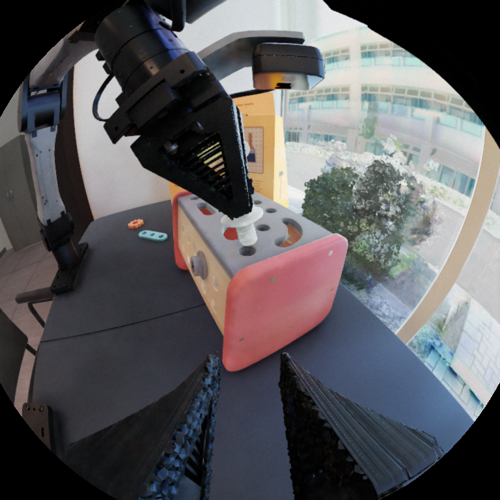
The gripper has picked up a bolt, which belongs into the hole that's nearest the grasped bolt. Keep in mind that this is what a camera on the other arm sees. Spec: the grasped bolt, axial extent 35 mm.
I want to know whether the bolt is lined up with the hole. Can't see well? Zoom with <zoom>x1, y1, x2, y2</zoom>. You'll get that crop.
<zoom>170, 190, 270, 290</zoom>
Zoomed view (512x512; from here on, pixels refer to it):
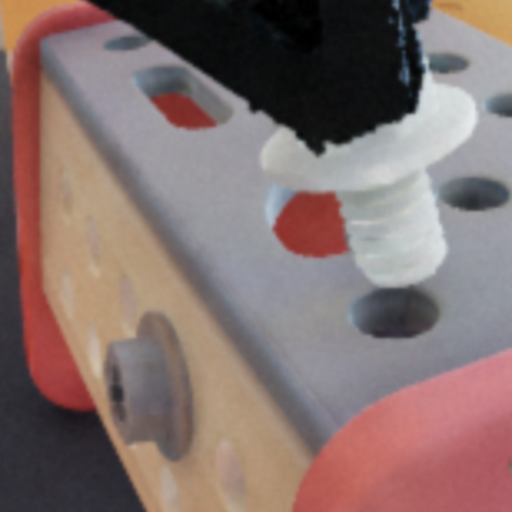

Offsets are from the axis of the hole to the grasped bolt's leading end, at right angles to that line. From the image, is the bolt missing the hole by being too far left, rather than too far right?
No

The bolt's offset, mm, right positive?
2.0 mm
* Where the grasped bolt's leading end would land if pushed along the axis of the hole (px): [406, 320]
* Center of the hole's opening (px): [394, 311]

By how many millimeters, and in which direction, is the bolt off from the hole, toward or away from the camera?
2.8 mm toward the camera

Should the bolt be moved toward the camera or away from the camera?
away from the camera
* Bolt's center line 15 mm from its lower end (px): [384, 187]
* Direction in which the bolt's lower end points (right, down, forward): [0.23, 0.83, 0.51]
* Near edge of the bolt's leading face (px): [406, 289]

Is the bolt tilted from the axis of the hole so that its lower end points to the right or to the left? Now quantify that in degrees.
Right, 14 degrees

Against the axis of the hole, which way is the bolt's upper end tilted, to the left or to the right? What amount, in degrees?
Left, 14 degrees
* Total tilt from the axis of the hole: 14 degrees
